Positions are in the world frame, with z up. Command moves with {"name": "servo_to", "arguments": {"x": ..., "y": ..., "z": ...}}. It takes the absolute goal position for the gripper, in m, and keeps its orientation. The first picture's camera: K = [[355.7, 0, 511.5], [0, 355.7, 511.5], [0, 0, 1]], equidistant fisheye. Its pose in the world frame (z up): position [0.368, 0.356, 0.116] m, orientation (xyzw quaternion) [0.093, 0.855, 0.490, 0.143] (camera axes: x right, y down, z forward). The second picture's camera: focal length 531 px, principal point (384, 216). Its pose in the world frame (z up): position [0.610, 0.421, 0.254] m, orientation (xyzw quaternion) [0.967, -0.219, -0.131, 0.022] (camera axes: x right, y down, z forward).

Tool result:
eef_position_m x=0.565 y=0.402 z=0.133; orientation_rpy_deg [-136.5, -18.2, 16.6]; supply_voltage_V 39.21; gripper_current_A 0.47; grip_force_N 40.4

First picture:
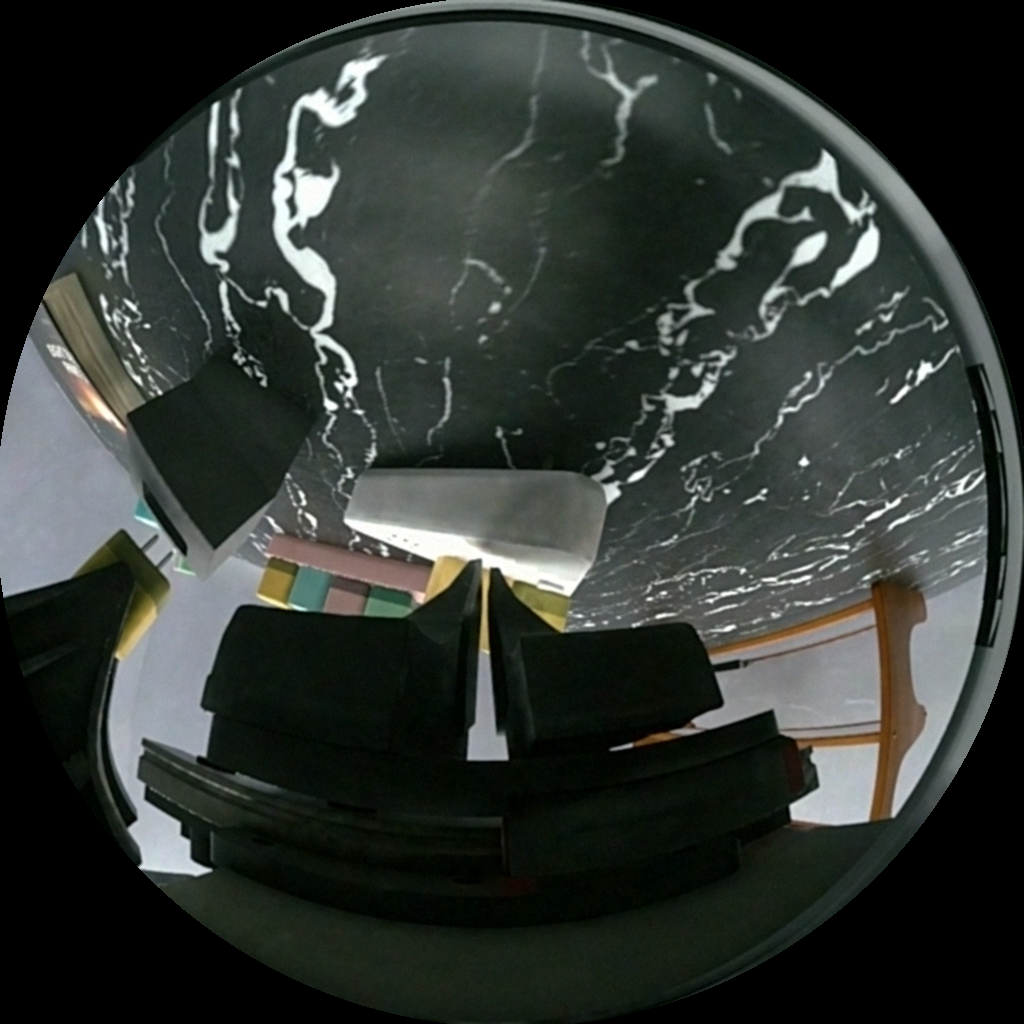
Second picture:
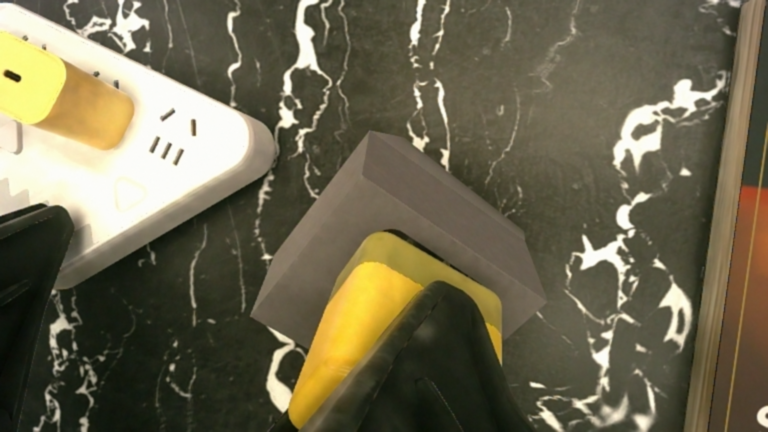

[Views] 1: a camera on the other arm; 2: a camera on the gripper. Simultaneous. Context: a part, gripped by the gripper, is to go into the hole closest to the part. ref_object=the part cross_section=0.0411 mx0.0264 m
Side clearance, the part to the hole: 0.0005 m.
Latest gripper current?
0.47 A
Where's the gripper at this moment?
x=0.565 y=0.402 z=0.133
